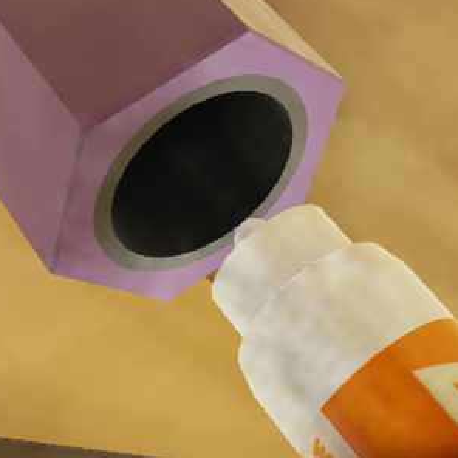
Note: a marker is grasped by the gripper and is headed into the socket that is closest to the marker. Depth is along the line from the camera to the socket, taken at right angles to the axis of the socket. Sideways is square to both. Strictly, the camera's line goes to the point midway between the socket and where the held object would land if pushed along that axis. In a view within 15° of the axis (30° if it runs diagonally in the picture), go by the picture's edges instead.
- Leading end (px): (243, 224)
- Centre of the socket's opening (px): (205, 177)
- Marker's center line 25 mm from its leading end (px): (422, 437)
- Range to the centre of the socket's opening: 12.3 cm
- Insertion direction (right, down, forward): [-0.56, -0.59, 0.59]
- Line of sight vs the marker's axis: 64.0°
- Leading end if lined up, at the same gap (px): (262, 244)
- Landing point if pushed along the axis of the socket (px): (185, 155)
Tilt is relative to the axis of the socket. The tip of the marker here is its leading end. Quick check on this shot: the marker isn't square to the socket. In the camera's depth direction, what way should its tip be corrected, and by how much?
Away from the camera, 7.4°
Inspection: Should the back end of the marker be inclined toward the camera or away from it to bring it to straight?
The back end should be inclined 7.4° toward the camera.
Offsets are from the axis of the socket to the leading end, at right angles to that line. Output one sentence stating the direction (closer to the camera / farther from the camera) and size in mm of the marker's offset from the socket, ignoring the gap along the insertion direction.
The marker is 4.7 mm closer to the camera.
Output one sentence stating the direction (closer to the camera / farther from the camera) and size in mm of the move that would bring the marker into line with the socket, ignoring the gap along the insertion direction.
Move it 4.7 mm farther from the camera.
